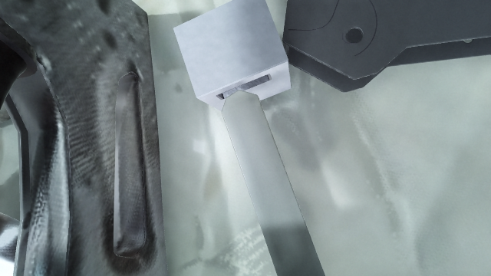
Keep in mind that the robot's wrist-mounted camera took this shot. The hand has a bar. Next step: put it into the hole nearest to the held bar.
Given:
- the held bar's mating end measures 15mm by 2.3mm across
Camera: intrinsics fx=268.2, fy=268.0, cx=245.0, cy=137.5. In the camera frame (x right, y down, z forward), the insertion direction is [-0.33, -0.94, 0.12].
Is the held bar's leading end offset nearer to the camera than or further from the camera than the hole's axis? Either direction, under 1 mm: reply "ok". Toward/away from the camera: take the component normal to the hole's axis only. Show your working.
Leading end at [234, 92], hole at [244, 87]
Gap along the axis ≈ 1.7 mm
Pushed straight in, it lands at [233, 88]
Its miss has a component of 3.0 px nearer to the camera
Scale that way ≈ 0.79 px/mm
Offset = 3.0 / 0.79 = 3.8 mm
Final answer: nearer
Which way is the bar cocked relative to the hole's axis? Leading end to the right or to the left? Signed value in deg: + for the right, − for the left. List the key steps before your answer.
Leading end at [234, 92]
50 mm back along its center line: [280, 222]
If it were straight, that would be at [280, 221]
The difference has a component of 0.4 px to the left
At about 2.85 px/mm, that's 0.4 / 2.85 = 0.1 mm
Its back end leans asin(0.1 / 50) = 0° that way
Final answer: 0
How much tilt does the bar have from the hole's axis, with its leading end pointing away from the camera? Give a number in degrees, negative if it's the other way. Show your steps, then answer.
If it were straight, the bar would be seen about 73° from end-on
It's seen about 72° from end-on
Its back end leans 73 - 72 = 1° nearer to the camera, so its leading end points further from the camera
Final answer: 1
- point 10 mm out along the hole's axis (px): [252, 111]
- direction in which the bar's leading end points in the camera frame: [-0.32, -0.93, 0.15]
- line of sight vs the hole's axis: 73°
